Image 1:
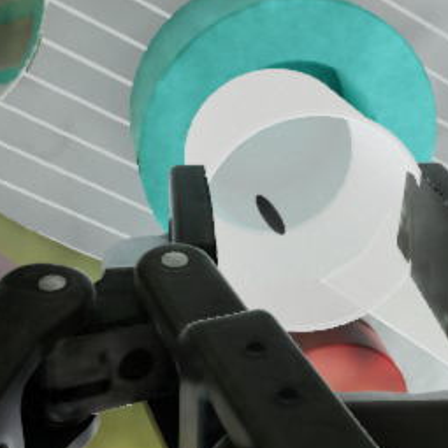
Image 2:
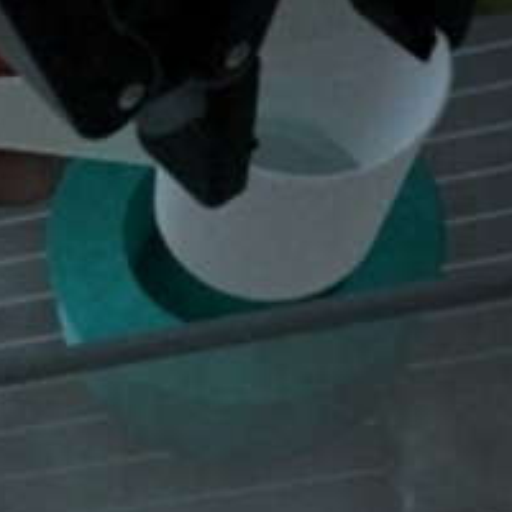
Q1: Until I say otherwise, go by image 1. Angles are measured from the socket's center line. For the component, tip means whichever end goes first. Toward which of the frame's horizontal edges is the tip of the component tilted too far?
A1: Toward the bottom edge
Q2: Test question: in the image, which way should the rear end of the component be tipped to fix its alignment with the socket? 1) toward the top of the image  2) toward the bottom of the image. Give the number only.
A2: 2
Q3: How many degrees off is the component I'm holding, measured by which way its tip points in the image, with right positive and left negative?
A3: 4°
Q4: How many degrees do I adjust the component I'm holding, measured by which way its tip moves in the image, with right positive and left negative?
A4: -4°
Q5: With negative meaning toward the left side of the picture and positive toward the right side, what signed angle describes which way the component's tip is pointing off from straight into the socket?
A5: +4°
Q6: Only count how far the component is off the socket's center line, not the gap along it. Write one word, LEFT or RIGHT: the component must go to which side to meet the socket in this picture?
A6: RIGHT
